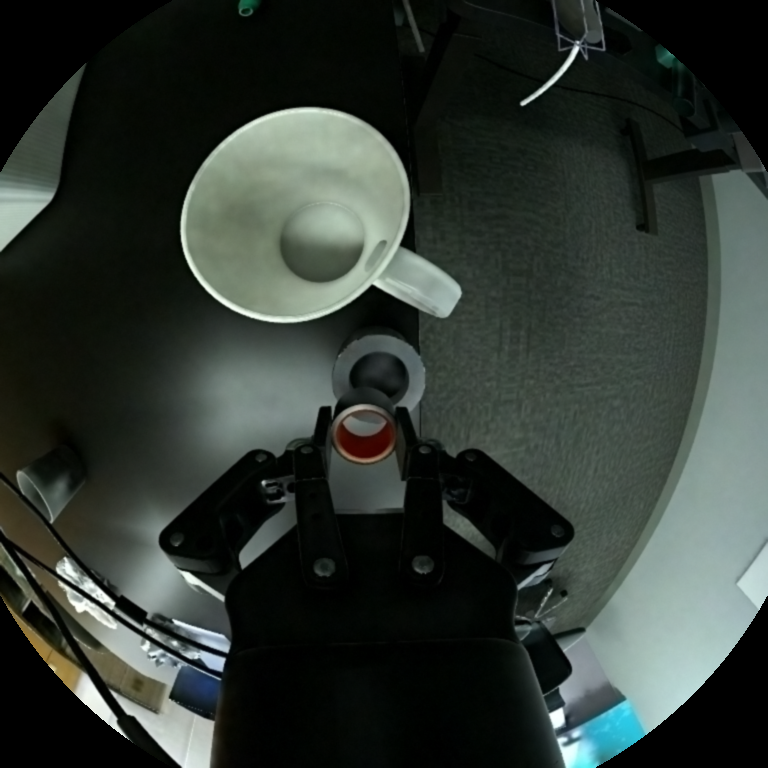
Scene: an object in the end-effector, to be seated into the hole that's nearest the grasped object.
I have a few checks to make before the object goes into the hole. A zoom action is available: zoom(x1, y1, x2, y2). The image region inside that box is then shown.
zoom(250, 270, 450, 470)
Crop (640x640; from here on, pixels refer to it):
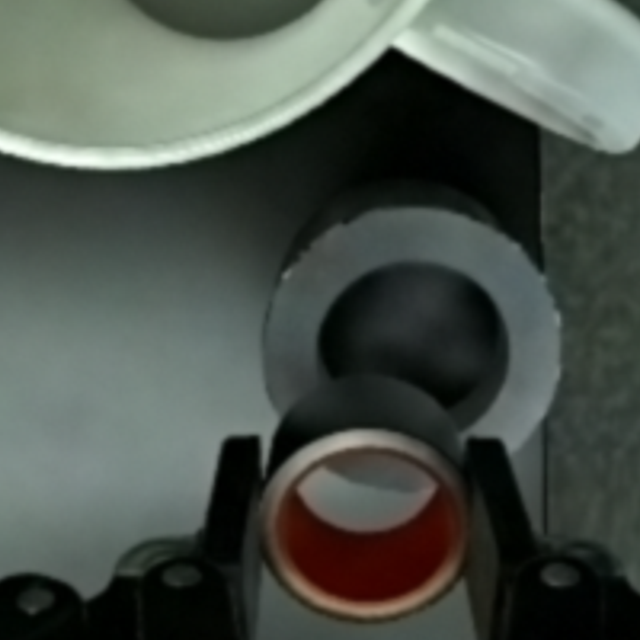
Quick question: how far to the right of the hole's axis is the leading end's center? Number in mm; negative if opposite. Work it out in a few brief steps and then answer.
Leading end at (366, 466), hole at (413, 356)
Gap along the axis ≈ 12.3 mm
Pushed straight in, it lands at (365, 440)
Its miss has a component of 57.6 px to the left
Scale that way ≈ 5.19 px/mm
Offset = 57.6 / 5.19 = 11.1 mm
=> -11.1
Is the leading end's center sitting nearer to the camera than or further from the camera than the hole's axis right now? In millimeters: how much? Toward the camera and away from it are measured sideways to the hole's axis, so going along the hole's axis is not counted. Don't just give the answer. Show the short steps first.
Leading end at (366, 466), hole at (413, 356)
Gap along the axis ≈ 12.3 mm
Pushed straight in, it lands at (365, 440)
Its miss has a component of 78.3 px further from the camera
Scale that way ≈ 4.87 px/mm
Offset = 78.3 / 4.87 = 16.1 mm
=> Further, 16.1 mm
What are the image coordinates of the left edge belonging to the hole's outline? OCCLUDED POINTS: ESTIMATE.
(316, 367)
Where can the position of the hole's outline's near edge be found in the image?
(403, 261)
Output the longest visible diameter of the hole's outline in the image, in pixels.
195 px
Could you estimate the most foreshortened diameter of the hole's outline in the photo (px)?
184 px
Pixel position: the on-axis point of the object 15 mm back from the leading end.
(367, 502)
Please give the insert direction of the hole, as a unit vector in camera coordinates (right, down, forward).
[-0.08, -0.31, 0.95]
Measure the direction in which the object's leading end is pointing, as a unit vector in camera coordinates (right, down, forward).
[-0.07, -0.31, 0.95]
